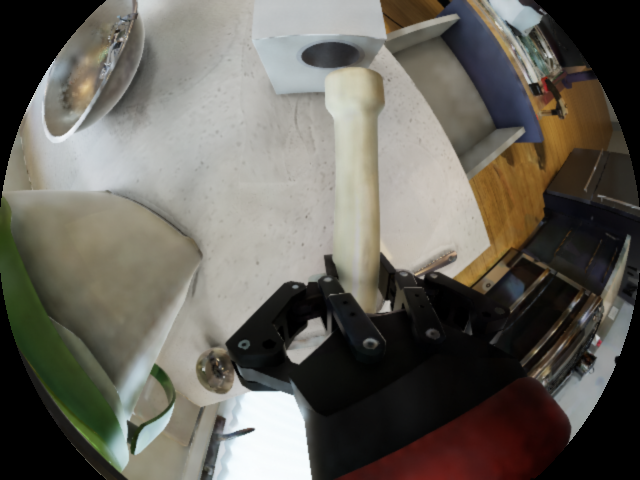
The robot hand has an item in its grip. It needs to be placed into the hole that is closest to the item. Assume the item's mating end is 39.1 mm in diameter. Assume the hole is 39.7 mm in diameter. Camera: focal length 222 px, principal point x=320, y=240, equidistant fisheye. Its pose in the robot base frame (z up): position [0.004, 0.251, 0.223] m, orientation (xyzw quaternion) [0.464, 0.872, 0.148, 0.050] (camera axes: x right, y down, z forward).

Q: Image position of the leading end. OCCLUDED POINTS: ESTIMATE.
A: x=353, y=77
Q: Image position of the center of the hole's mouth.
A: x=330, y=56
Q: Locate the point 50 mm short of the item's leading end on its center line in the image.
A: x=356, y=147
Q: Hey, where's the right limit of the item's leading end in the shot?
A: x=382, y=78
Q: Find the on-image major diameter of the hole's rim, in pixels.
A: 59 px
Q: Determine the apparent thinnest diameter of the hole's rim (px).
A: 26 px
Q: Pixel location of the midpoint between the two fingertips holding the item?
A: x=352, y=265
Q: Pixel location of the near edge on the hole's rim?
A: x=328, y=42
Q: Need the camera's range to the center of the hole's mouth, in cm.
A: 16.8 cm
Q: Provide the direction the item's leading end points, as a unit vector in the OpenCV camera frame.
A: [-0.03, -0.95, -0.30]
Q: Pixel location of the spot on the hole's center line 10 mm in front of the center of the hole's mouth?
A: x=331, y=68
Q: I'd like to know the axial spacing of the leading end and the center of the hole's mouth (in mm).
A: 17.6 mm
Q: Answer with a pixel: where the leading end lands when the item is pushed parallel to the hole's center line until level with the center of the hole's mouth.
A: x=352, y=56
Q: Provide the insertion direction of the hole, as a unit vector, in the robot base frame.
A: [-0.80, -0.60, 0.00]
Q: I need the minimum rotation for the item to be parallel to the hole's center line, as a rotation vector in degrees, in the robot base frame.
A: [0, 0, 1]
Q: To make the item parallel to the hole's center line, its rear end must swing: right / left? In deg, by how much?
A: right, 1°
